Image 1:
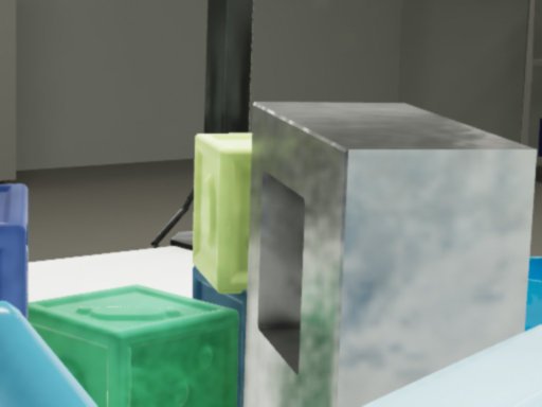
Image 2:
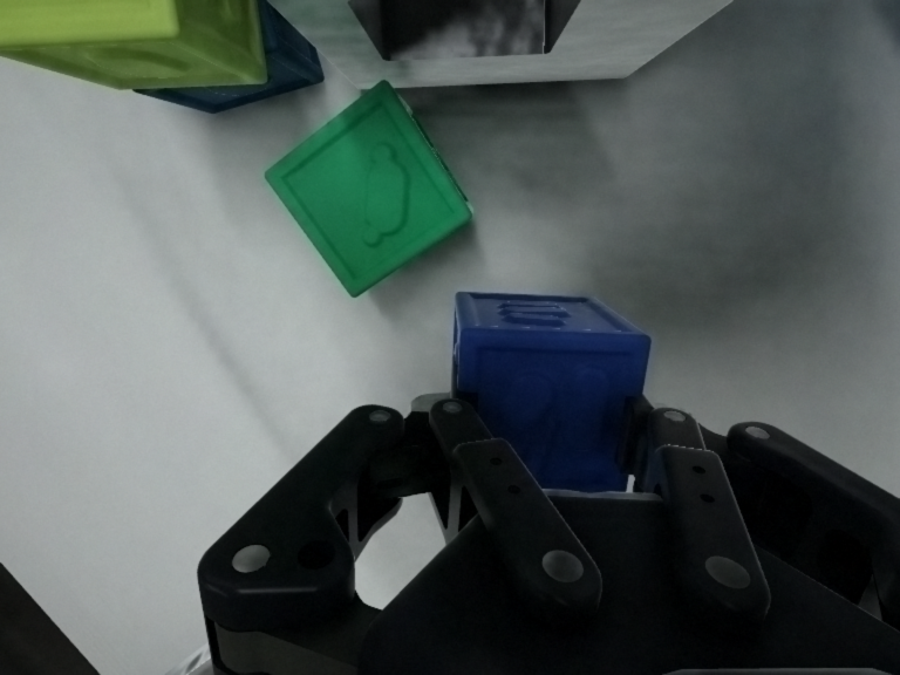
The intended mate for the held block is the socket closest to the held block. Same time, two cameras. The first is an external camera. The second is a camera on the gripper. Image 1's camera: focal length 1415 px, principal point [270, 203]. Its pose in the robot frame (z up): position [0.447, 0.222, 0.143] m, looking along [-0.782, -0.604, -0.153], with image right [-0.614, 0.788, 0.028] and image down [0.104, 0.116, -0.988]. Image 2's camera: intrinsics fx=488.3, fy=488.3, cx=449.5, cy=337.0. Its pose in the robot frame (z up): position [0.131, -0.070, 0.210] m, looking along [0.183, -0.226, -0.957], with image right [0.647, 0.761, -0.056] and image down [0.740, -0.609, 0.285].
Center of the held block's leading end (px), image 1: [27, 292]
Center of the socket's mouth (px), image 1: [279, 268]
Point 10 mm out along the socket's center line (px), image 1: [249, 268]
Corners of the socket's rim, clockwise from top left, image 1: [262, 169], [305, 199], [298, 376], [257, 328]
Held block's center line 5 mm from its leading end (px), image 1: [10, 293]
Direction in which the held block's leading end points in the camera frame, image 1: [0.99, 0.00, 0.16]
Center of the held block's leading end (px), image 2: [539, 309]
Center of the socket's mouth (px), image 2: [466, 31]
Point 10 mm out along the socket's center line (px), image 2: [466, 71]
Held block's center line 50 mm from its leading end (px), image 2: [525, 446]
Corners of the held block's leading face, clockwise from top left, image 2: [454, 290], [596, 296], [655, 336], [461, 328]
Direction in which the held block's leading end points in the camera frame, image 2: [0.05, -0.96, -0.29]
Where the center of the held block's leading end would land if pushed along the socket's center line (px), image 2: [545, 28]
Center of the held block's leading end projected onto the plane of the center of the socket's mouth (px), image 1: [297, 286]
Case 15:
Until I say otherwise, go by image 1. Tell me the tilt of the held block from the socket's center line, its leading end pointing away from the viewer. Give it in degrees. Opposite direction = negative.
-5
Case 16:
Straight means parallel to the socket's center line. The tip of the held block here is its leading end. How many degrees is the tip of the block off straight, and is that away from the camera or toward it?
5°, toward the camera
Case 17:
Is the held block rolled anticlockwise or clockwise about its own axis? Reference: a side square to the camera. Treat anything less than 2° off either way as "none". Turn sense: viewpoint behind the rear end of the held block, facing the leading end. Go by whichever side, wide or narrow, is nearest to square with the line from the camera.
Clockwise
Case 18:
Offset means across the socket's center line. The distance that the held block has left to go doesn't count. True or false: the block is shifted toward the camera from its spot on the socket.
True
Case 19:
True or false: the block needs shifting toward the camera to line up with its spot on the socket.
False
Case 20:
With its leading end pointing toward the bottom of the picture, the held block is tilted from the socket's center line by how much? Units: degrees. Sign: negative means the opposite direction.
1
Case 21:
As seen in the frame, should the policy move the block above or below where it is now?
Above
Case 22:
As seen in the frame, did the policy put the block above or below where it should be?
Below
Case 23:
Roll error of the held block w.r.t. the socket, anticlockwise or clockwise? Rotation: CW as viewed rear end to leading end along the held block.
Clockwise
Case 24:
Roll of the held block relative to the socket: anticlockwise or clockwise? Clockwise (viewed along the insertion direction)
Clockwise
